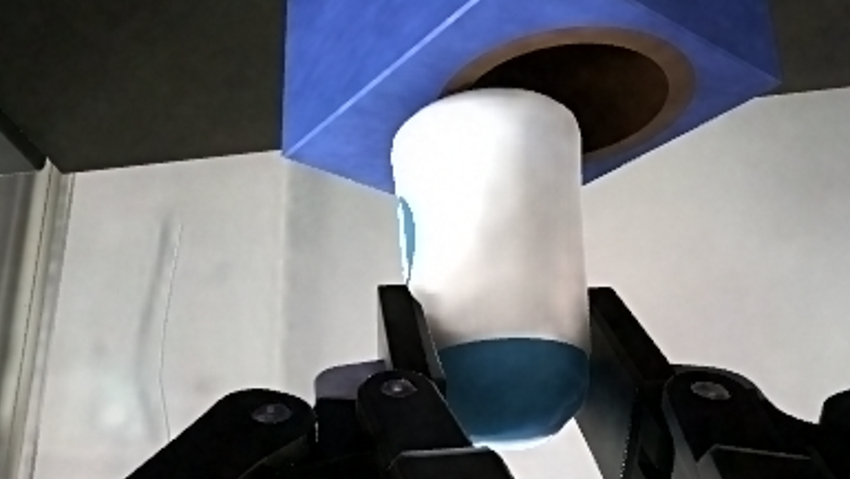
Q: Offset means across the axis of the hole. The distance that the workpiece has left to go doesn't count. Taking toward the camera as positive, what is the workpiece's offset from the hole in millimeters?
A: -2.8 mm
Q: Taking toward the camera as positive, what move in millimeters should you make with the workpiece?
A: 2.8 mm
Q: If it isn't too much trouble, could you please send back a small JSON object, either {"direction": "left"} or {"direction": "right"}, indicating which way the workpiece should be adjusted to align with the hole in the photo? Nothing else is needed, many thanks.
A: {"direction": "right"}
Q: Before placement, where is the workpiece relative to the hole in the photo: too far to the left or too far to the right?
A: It's too far to the left.
